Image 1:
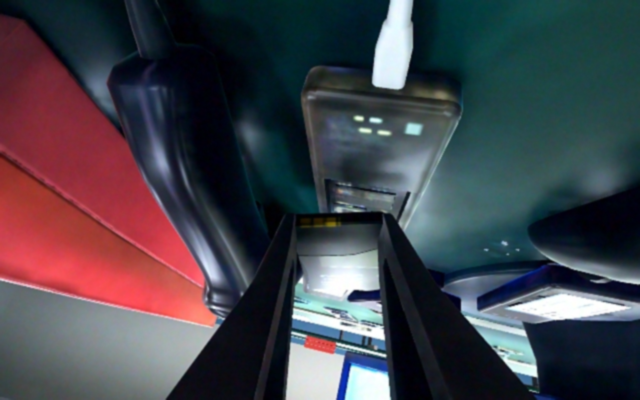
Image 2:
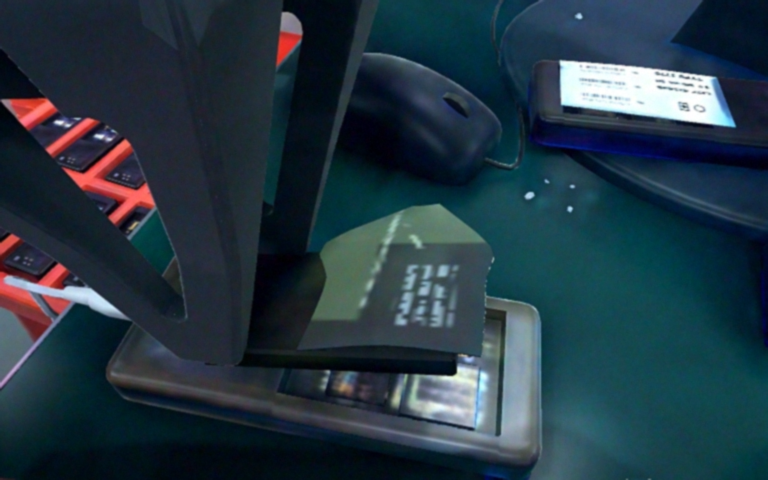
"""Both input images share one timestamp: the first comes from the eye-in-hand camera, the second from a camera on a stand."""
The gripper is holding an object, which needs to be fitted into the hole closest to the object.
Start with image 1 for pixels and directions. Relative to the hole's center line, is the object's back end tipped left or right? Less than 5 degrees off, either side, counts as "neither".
Right
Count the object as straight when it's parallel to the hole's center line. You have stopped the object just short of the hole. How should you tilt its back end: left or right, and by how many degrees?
Left, 11°
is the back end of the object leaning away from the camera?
no
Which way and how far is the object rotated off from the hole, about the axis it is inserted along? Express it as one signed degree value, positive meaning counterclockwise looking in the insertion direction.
+2°
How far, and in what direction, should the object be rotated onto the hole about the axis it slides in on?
2 degrees clockwise
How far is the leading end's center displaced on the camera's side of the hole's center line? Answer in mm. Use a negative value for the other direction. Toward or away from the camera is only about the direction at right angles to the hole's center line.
11.9
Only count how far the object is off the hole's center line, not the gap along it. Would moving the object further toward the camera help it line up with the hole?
No
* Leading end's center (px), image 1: (338,248)
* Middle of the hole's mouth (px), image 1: (362,213)
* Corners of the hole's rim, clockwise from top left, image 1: (323,178), (412,191), (391,238), (329,227)
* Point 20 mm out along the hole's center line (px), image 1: (356,251)
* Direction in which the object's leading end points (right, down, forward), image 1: [0.02, -0.78, 0.63]
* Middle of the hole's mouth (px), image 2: (398,349)
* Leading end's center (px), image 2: (343,313)
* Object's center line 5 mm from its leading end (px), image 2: (339,296)
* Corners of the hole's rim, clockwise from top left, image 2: (316,278), (507,310), (501,438), (275,393)
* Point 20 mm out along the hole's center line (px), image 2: (401,306)
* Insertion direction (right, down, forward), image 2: [-0.01, 0.67, 0.75]
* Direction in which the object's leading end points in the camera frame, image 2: [0.14, 0.82, 0.56]
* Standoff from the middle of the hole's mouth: 24.0 mm
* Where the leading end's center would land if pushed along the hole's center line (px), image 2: (347,365)
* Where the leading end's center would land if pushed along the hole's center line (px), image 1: (348,199)
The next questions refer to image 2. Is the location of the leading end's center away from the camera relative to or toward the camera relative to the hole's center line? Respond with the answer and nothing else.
Toward
